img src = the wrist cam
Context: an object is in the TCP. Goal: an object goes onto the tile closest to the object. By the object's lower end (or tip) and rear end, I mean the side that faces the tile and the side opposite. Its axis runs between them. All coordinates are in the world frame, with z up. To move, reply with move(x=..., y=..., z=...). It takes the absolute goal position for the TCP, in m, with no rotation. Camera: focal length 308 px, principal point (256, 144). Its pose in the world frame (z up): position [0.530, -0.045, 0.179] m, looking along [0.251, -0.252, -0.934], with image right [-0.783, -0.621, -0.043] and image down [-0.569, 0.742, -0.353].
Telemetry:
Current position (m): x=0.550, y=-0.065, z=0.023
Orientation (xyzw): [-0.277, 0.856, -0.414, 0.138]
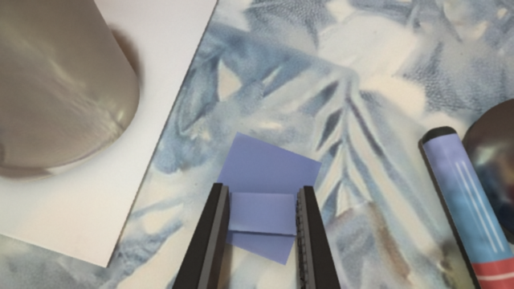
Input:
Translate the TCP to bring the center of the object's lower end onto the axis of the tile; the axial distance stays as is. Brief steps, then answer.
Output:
Now at x=0.550, y=-0.065, z=0.023
Move by x=0.009, y=-0.009, z=0.000
x: 0.550 + 0.009 = 0.559
y: -0.065 - 0.009 = -0.074
z: 0.023 + 0.000 = 0.023
Answer: move(x=0.559, y=-0.074, z=0.023)
